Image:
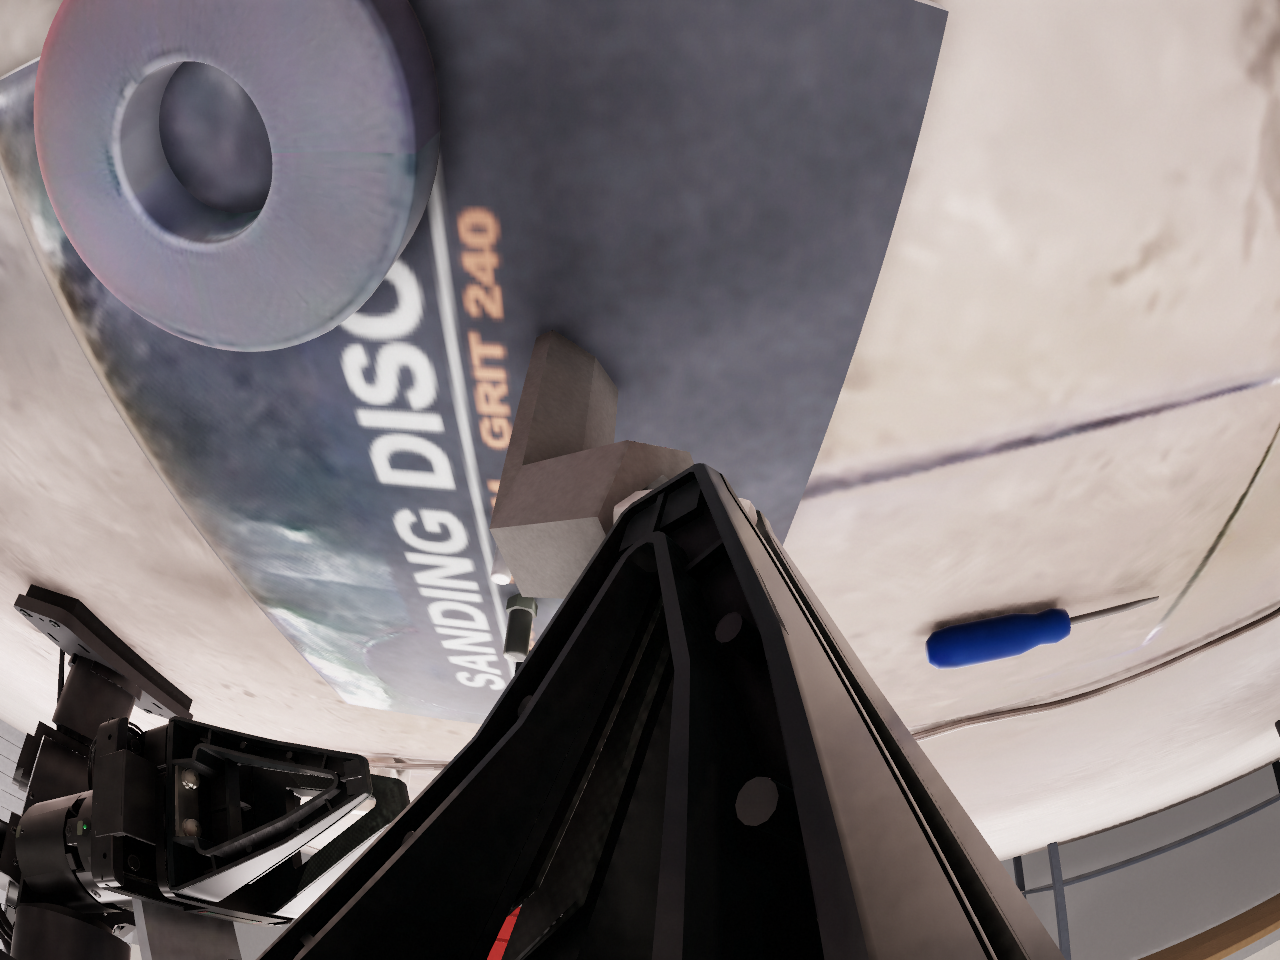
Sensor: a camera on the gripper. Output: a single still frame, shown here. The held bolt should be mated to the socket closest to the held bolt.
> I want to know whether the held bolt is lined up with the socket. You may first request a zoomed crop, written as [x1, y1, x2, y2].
[530, 400, 740, 610]
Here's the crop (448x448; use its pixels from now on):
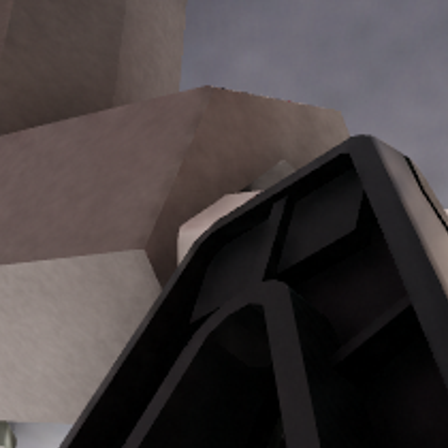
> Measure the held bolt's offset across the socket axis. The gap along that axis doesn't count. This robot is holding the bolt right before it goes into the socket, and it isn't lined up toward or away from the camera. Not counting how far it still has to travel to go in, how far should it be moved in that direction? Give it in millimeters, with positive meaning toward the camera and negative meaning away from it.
-6.6 mm
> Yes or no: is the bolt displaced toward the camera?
Yes
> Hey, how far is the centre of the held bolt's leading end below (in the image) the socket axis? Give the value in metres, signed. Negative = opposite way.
0.0003
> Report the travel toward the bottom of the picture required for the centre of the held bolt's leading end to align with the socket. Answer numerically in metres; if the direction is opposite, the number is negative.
-0.0003
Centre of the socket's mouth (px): (285, 258)
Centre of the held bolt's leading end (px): (220, 270)
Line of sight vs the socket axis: 48°
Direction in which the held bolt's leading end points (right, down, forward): [-0.70, 0.10, 0.71]
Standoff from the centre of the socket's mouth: 0.0003 m
